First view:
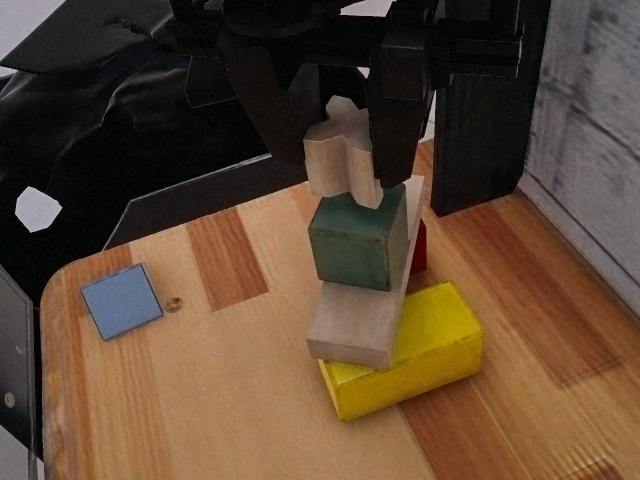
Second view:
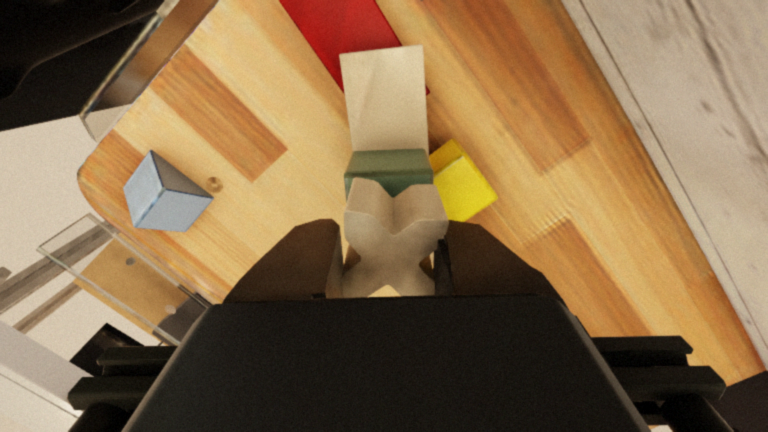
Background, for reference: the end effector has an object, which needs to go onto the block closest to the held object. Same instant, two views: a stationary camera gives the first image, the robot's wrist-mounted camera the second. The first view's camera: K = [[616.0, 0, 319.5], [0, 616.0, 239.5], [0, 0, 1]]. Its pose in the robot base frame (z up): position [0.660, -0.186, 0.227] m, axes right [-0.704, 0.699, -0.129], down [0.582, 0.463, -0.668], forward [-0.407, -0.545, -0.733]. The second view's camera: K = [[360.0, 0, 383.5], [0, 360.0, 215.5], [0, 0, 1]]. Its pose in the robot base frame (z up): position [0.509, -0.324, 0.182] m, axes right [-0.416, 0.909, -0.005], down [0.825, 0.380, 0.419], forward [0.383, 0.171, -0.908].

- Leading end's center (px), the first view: (357, 179)
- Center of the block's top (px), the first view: (357, 205)
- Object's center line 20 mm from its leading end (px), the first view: (352, 133)
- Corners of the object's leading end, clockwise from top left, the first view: (340, 150), (403, 163), (376, 211), (310, 194)
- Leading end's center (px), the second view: (390, 218)
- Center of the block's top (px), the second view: (390, 214)
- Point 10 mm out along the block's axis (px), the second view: (390, 228)
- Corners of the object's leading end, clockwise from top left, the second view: (353, 176), (437, 184), (424, 257), (348, 250)
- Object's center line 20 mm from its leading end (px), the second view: (391, 252)
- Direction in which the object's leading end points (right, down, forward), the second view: [0.01, -0.42, 0.91]
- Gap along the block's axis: 9.8 mm
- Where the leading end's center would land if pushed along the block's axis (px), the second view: (390, 206)
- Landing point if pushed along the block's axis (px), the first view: (360, 199)

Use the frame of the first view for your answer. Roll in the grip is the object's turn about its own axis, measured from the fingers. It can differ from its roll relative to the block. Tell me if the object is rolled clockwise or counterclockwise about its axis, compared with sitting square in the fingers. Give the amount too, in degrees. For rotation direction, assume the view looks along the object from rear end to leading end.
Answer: Clockwise, 8°

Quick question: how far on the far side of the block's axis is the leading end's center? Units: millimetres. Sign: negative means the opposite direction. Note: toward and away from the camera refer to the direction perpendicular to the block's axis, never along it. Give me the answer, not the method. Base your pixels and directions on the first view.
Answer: 2.8

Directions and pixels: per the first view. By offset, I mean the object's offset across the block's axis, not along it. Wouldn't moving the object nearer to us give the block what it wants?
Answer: Yes

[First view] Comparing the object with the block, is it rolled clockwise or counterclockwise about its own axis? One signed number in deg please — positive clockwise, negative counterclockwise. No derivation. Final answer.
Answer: 8

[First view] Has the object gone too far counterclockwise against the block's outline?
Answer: No

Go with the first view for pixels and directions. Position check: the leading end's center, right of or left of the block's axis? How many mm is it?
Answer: Right, 1.2 mm

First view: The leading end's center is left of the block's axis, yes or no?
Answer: No

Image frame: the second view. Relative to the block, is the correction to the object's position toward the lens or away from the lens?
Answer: Away from the lens

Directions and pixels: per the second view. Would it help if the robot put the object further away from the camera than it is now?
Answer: Yes
